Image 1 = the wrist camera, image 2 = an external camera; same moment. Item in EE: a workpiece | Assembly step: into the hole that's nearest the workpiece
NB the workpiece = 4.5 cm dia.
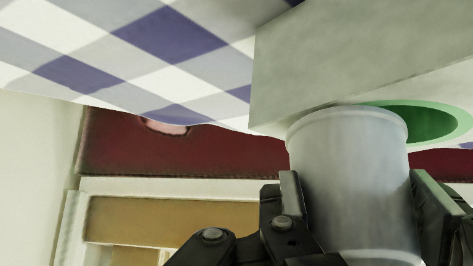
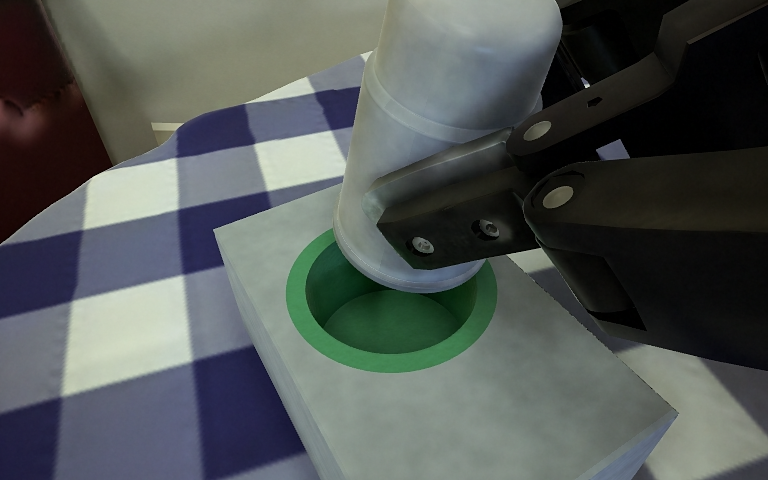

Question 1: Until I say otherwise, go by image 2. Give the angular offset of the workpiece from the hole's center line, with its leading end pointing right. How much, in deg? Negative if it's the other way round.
-9.8
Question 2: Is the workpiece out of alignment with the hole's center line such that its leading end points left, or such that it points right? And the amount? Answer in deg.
9.8° left
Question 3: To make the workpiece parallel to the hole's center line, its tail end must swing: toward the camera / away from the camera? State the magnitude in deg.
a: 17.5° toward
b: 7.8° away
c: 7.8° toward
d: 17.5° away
b
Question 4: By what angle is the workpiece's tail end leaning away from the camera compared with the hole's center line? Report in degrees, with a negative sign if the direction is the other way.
-7.8
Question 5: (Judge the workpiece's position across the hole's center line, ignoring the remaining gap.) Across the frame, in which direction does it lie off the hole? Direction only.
right
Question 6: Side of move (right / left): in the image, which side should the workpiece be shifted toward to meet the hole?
Left
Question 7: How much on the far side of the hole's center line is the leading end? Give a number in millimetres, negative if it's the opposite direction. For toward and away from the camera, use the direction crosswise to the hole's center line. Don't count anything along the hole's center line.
16.7
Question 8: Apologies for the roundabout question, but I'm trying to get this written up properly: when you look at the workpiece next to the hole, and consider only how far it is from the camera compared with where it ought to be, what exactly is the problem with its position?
It's too far from the camera
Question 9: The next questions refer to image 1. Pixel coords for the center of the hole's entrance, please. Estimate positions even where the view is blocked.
(391, 127)
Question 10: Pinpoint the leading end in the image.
(344, 136)
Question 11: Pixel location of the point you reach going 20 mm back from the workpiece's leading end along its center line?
(349, 185)
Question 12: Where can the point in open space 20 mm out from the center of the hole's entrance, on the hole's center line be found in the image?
(392, 178)
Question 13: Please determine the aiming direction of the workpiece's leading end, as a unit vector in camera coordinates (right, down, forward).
[0.02, -0.87, 0.49]
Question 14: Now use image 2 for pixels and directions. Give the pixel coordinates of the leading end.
(411, 226)
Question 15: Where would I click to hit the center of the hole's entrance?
(391, 281)
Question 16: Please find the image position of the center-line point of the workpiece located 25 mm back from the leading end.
(430, 162)
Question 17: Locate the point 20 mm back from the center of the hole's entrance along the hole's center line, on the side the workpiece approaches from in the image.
(390, 226)
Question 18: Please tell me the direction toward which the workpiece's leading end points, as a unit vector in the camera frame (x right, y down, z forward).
[-0.15, 0.62, 0.77]
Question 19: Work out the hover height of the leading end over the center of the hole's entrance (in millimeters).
5.0
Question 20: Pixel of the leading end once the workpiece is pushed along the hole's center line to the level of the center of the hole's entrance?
(411, 239)
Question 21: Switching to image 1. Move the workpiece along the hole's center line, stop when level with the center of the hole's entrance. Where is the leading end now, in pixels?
(344, 124)
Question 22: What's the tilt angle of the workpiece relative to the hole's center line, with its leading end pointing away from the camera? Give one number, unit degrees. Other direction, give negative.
10.7
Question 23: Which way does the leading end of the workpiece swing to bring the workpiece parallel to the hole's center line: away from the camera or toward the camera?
Toward
